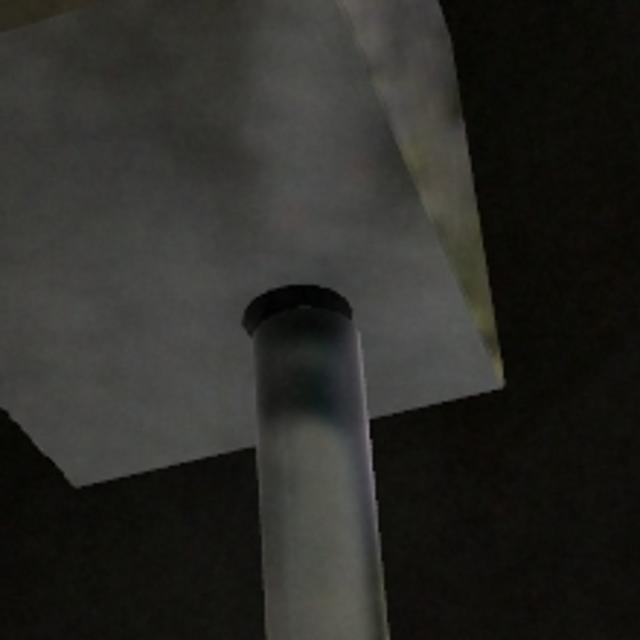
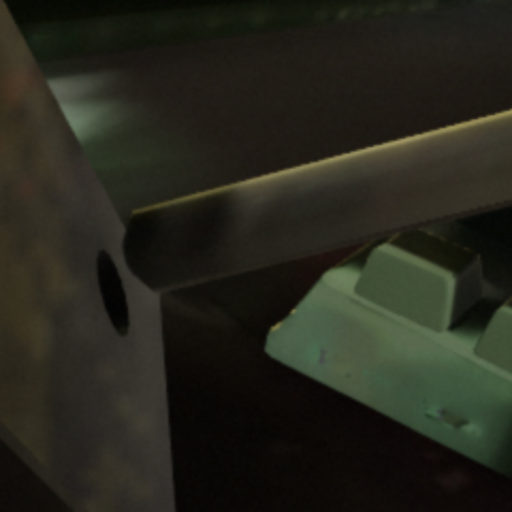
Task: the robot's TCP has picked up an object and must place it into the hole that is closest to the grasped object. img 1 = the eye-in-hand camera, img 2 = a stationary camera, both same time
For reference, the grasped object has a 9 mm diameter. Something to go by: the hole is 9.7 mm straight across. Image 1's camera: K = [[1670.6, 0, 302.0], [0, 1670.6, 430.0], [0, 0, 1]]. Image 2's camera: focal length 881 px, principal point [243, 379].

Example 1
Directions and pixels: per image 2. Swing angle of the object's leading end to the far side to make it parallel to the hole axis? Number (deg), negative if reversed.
0
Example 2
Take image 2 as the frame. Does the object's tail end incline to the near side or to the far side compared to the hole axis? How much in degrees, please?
0°
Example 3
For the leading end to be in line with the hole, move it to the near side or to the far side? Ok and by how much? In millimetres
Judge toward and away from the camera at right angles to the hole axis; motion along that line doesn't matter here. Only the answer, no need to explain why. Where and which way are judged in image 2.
Far side, 1.5 mm
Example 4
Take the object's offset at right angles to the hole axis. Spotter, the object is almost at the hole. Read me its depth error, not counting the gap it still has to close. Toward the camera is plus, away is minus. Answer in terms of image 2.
+1.5 mm
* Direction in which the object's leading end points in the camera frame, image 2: [-0.96, 0.22, 0.15]
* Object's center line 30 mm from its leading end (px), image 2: [407, 185]
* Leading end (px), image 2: [128, 256]
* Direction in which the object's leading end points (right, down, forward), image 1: [-0.06, -0.84, 0.54]
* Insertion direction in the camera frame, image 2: [-0.96, 0.22, 0.14]
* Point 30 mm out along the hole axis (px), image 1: [321, 627]
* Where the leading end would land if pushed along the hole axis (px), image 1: [301, 292]
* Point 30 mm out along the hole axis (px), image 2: [384, 225]
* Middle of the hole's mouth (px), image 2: [113, 293]
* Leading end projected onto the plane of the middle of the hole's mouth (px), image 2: [101, 263]
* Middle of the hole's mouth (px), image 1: [297, 318]
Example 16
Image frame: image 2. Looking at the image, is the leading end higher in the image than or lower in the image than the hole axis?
Higher
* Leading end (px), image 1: [304, 321]
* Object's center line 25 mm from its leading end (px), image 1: [323, 582]
